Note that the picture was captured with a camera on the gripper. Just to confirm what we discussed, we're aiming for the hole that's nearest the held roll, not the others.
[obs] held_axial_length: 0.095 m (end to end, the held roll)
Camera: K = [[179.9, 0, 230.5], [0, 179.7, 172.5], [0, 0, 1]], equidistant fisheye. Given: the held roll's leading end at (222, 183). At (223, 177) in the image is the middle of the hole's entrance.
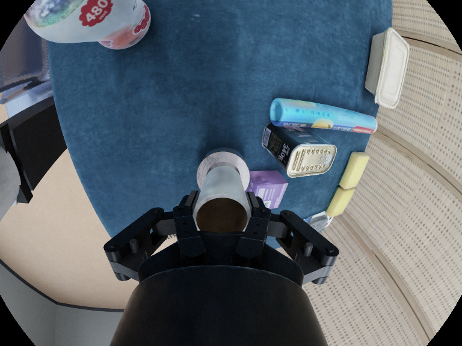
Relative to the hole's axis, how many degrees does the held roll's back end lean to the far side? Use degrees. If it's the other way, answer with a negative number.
-1

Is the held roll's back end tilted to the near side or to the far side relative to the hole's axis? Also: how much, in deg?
Near side, 1°

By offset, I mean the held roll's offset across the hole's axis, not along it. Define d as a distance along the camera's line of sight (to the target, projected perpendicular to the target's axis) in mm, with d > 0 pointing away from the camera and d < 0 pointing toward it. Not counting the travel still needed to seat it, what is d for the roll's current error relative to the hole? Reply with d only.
-3.3

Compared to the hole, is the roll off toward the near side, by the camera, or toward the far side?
Toward the near side, 3.3 mm.
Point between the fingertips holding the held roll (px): (222, 201)
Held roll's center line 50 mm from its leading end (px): (222, 198)
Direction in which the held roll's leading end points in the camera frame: [-0.03, -0.26, 0.97]

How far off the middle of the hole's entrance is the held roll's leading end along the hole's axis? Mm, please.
Can't tell exactly at this size: roughly 25 to 52 mm. A closer look would settle it.
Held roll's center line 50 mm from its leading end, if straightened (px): (222, 198)
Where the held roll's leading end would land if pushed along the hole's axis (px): (223, 175)
